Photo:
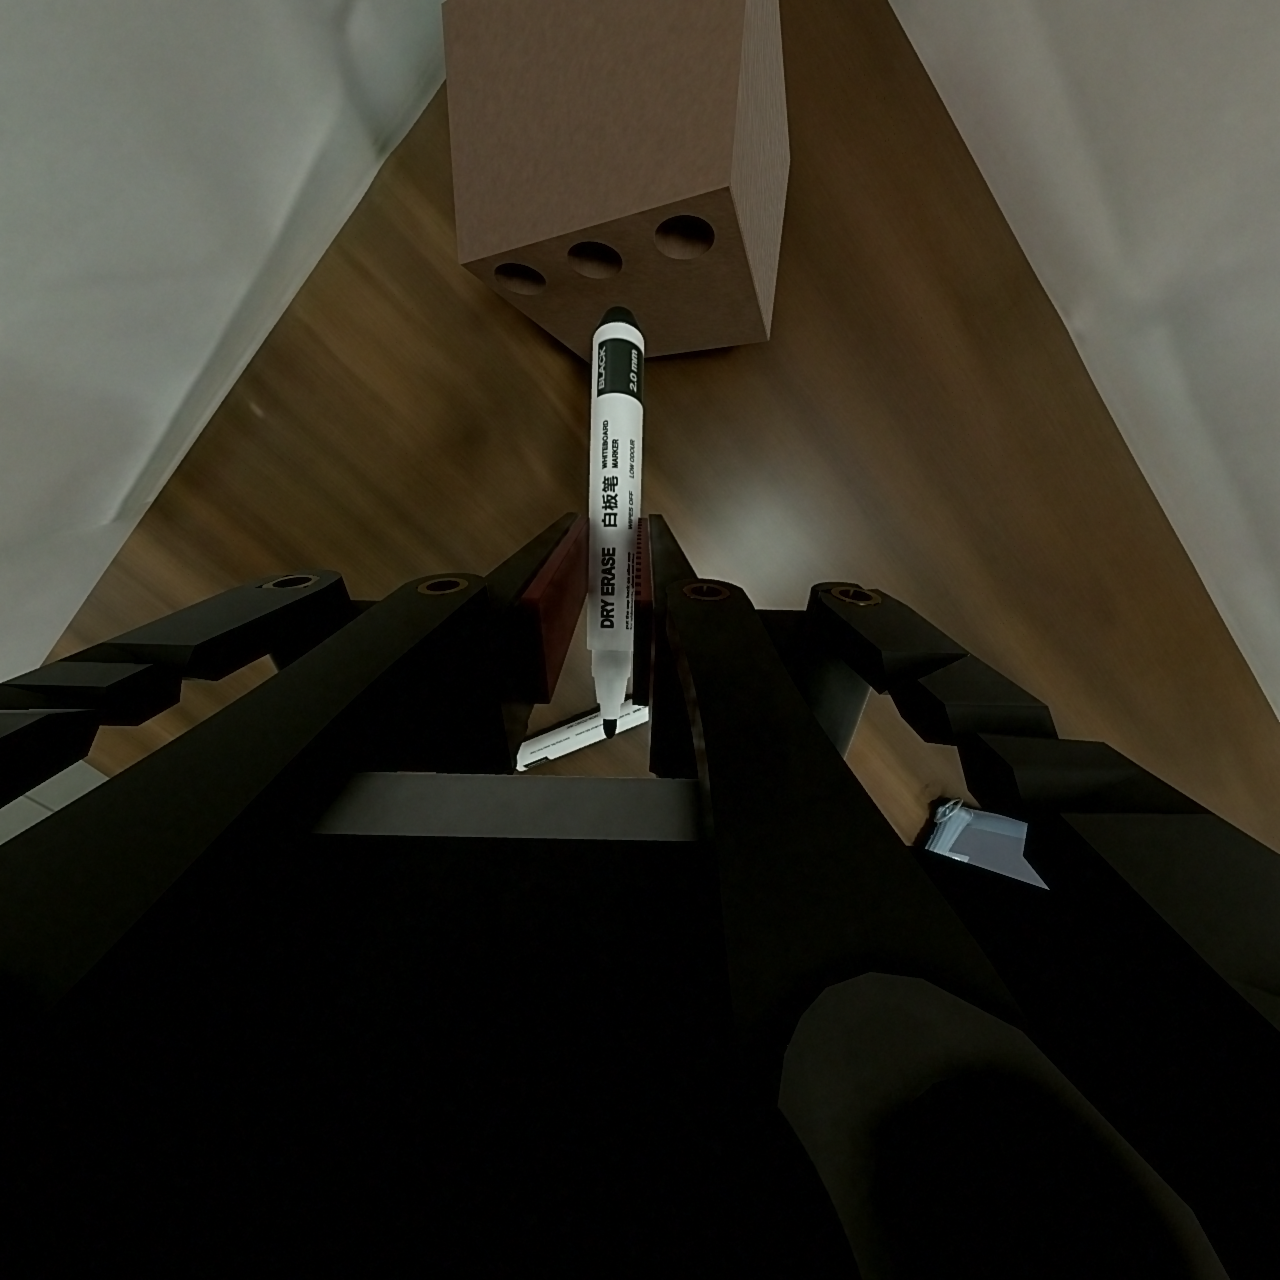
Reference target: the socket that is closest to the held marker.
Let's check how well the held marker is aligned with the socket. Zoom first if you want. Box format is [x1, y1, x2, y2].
[460, 190, 770, 500]
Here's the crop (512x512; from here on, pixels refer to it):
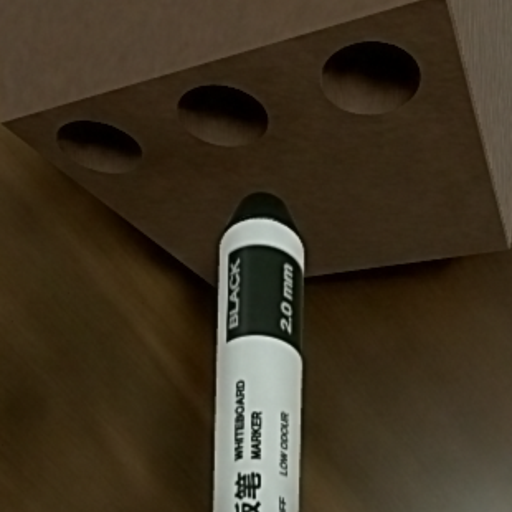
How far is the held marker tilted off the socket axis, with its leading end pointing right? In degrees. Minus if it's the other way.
0
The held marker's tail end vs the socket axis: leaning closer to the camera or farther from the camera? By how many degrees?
Closer, 16°
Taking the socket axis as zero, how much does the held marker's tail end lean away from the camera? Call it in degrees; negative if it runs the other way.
-16
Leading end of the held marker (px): [262, 212]
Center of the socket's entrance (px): [223, 117]
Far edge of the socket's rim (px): [223, 145]
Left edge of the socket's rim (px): [176, 112]
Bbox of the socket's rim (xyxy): [176, 85, 268, 146]
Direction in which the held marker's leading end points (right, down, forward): [0.02, -1.00, 0.00]
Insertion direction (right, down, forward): [0.05, -0.96, -0.27]
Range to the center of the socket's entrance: 17.2 cm
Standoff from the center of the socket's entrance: 14.8 mm
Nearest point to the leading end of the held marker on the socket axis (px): [221, 209]
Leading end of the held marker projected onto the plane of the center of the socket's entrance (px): [265, 121]
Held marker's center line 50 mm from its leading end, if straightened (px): [255, 483]
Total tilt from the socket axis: 16°
